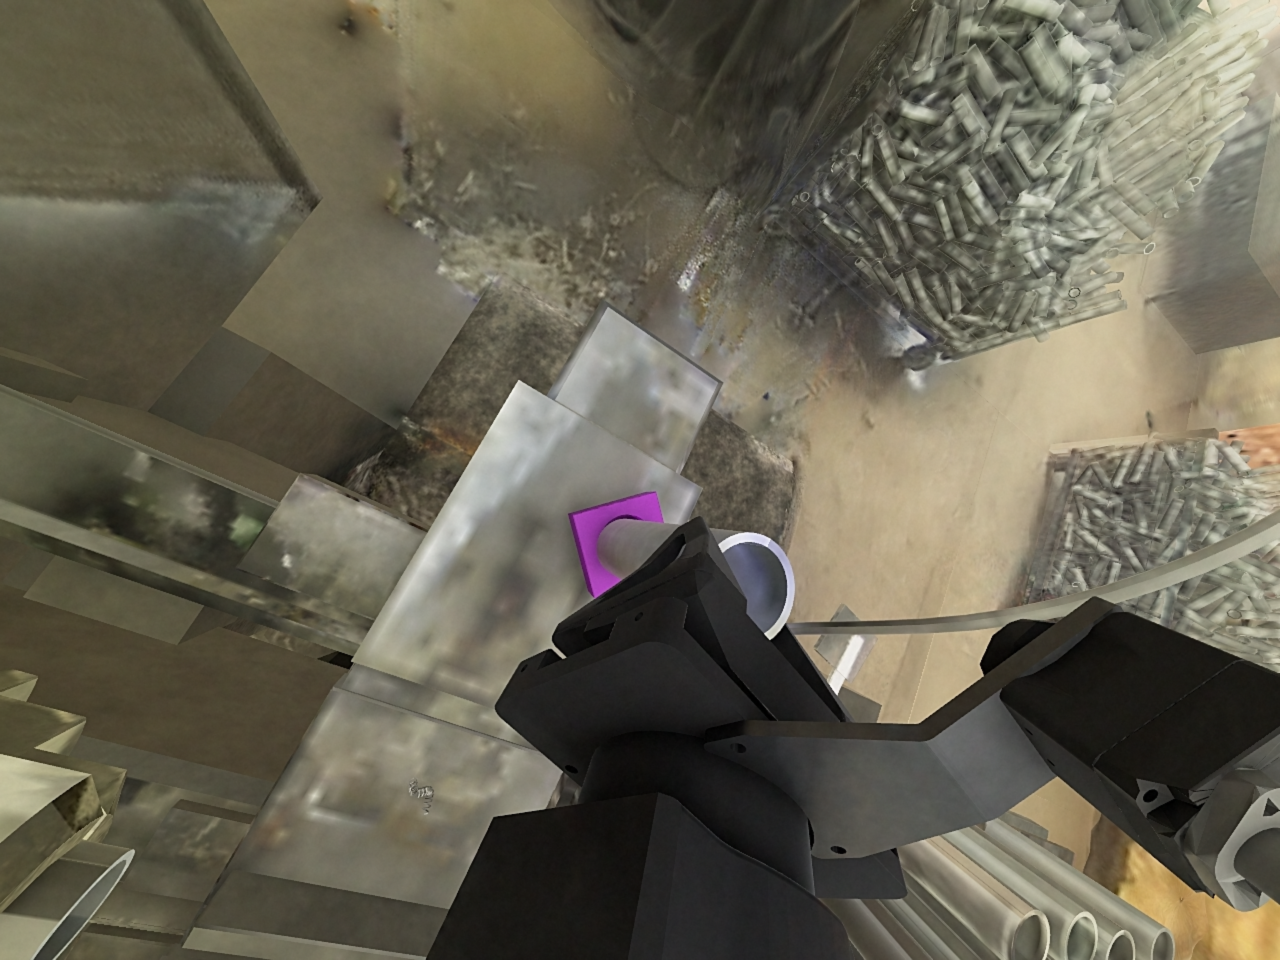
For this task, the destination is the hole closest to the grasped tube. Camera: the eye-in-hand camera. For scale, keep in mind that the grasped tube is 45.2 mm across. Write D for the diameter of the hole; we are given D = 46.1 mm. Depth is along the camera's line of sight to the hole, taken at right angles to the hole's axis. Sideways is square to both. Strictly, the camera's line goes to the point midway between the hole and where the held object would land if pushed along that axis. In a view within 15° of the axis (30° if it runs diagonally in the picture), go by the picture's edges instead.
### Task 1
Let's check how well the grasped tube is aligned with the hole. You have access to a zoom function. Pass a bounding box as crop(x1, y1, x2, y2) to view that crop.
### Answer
crop(580, 470, 700, 590)
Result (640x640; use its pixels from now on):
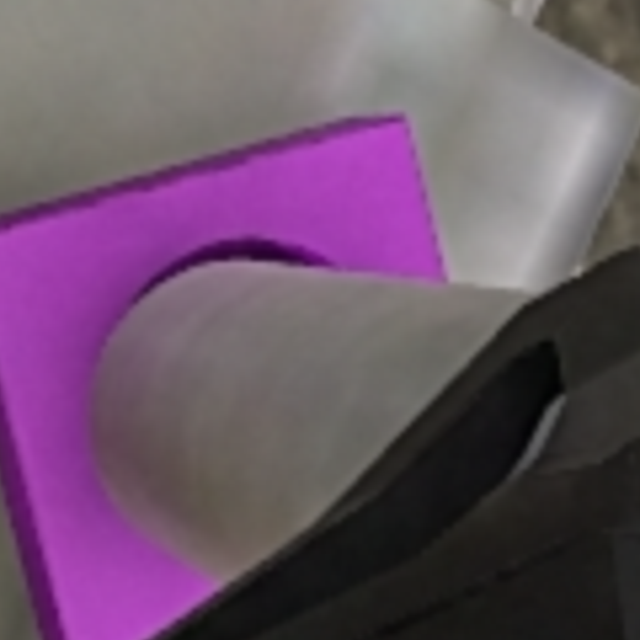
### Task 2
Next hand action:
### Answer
Shift the grasped tube 4 mm up in the image and 2 mm away from the camera. Then push it straight in.
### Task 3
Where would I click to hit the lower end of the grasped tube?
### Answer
[236, 412]
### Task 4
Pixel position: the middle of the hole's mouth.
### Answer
[250, 390]
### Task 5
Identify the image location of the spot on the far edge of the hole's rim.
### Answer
[383, 442]
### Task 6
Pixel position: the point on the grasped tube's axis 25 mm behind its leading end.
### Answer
[290, 430]
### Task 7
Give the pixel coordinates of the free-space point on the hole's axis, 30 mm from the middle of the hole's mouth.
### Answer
[314, 414]
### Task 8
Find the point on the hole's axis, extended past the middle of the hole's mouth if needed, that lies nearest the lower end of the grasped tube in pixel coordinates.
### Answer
[257, 392]
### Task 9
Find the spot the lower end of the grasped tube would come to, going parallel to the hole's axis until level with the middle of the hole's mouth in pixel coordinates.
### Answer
[230, 409]
